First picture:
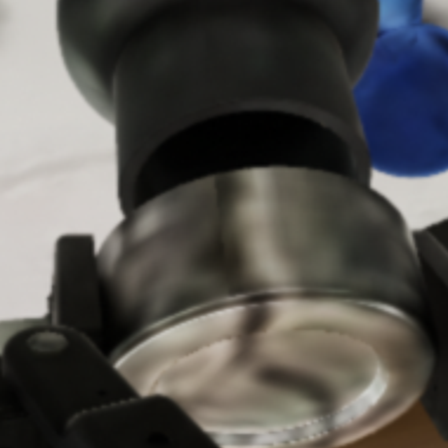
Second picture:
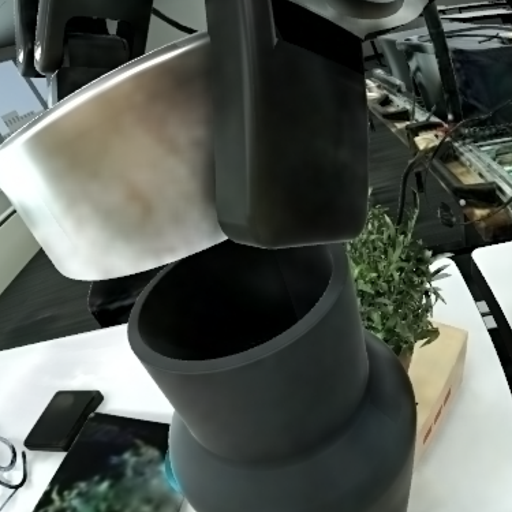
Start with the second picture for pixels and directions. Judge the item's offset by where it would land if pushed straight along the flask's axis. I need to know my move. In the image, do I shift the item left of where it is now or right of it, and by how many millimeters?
Left of it, 1 mm
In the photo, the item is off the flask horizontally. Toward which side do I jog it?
The left side
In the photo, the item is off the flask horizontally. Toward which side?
The right side
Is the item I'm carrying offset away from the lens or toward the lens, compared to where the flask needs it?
It's offset away from the lens.
